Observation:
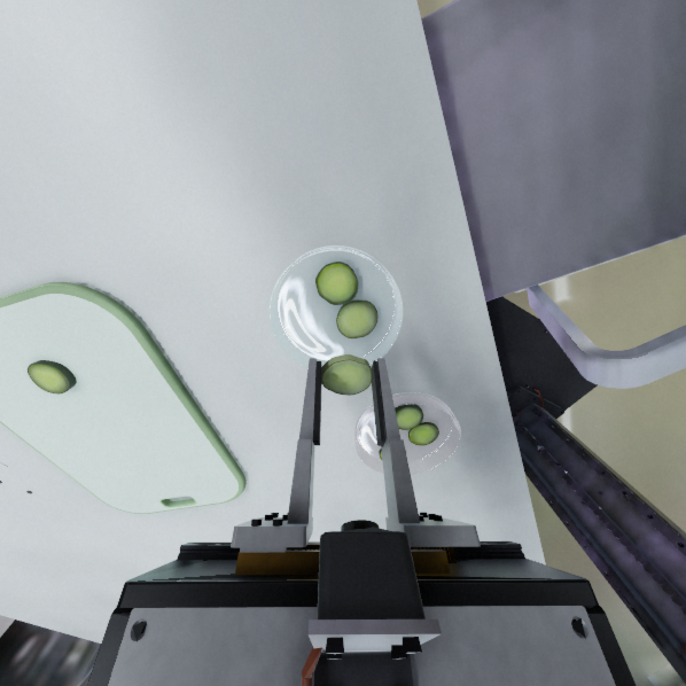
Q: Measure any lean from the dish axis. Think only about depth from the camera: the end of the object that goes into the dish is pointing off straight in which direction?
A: Toward the camera
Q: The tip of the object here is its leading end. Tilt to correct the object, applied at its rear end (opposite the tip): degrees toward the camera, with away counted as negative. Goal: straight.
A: 10°
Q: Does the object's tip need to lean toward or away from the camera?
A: It needs to lean away from the camera.
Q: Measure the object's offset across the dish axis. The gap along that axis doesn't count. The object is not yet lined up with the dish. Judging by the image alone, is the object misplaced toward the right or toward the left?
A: Toward the right
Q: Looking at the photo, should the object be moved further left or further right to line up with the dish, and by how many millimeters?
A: Further left, 5.3 mm
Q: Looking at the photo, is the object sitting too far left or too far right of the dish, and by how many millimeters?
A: Too far right, 5.3 mm
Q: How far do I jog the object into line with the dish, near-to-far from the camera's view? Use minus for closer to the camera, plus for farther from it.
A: -21.4 mm
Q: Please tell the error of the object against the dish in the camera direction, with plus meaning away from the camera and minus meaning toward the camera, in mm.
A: +21.4 mm
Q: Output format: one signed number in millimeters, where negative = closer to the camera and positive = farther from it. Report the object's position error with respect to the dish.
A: 21.4
